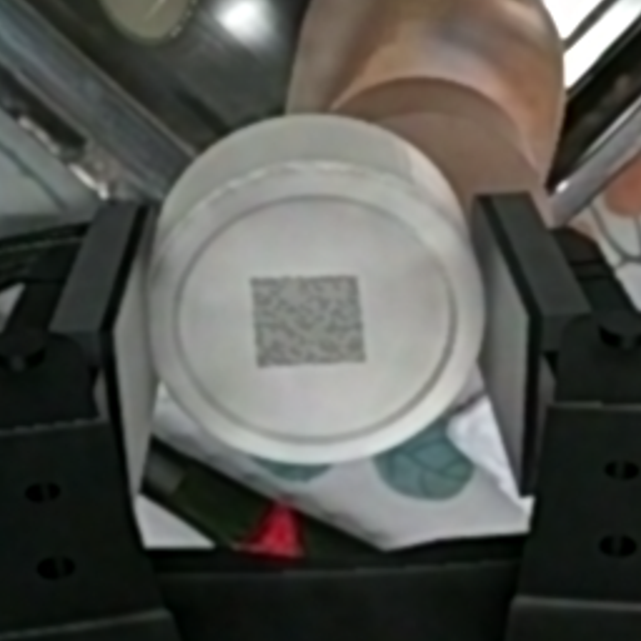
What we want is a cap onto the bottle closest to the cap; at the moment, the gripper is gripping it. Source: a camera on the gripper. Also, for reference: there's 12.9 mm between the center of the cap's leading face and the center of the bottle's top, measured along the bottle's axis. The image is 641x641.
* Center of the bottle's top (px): (424, 237)
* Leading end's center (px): (311, 263)
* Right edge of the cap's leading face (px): (468, 256)
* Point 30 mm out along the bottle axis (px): (435, 337)
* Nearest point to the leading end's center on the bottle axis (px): (428, 276)
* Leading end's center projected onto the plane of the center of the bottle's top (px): (314, 224)
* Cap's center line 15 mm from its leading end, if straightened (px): (306, 315)
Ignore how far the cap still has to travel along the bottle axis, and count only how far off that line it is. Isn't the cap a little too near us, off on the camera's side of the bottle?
Yes
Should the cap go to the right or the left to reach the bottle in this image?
The right
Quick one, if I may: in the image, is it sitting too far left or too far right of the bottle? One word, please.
left
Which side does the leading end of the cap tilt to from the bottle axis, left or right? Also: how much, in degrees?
Left, 4°
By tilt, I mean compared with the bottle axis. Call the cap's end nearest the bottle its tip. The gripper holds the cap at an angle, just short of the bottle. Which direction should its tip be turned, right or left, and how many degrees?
Right, 4 degrees
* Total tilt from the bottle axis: 4°
